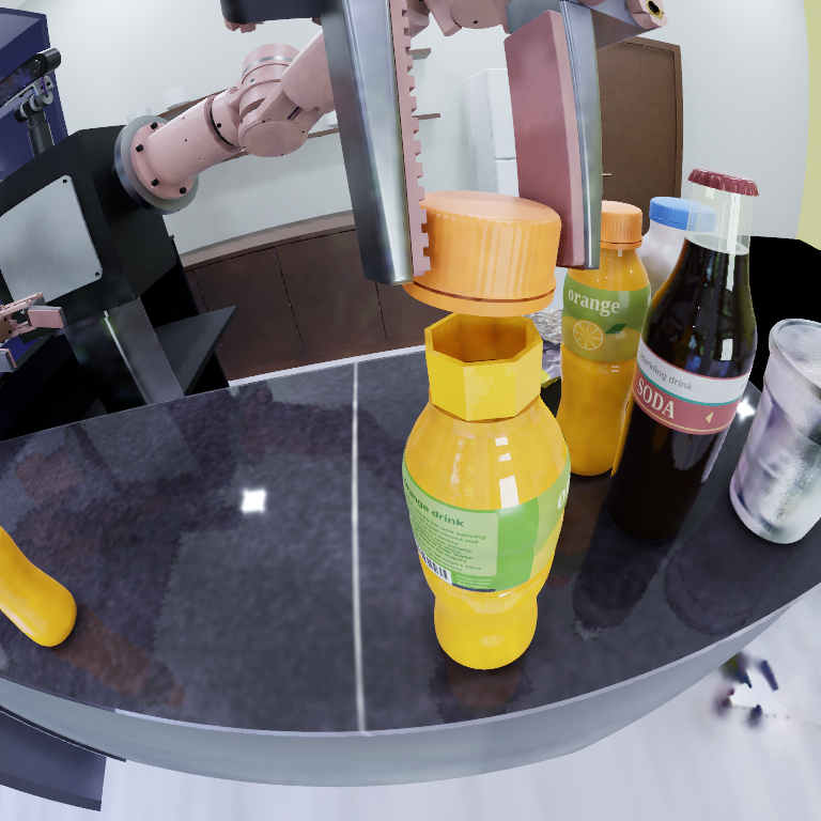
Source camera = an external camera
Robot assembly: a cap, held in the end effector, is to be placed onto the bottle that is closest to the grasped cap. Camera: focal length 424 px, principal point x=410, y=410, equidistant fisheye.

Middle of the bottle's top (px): x=481, y=334
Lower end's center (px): x=477, y=283
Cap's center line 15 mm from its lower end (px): x=484, y=214
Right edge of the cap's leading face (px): x=552, y=291
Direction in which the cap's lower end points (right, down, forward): [-0.02, 0.78, 0.63]
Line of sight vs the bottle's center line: 61°
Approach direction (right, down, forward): [0.13, 0.78, 0.61]
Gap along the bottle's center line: 11 mm
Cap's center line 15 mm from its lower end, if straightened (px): x=472, y=214
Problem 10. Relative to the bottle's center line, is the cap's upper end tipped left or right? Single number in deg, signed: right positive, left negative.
+9
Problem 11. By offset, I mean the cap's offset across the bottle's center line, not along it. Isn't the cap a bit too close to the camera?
No
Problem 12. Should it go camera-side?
Yes.
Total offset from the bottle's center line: 2 mm
